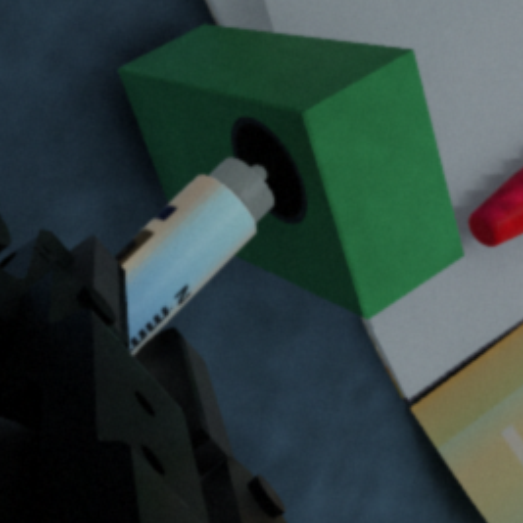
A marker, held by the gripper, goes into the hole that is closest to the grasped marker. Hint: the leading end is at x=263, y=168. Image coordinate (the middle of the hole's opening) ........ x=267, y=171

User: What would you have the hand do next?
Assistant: Tilt the marker's tail end 13.3 degrees toward the top of the picture and 2.5 degrees to the near side, pivoting on its leading end. Move the marker 7.6 mm to the far side. Then push it straight in.
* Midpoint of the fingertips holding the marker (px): x=94, y=353
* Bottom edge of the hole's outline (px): x=294, y=216
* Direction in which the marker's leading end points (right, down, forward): [0.70, -0.67, 0.25]
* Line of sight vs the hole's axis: 64.5 degrees
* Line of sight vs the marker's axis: 67.8 degrees
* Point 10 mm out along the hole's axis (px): x=221, y=198
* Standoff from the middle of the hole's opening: 4.1 mm
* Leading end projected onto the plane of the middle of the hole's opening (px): x=283, y=157
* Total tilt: 13.5 degrees
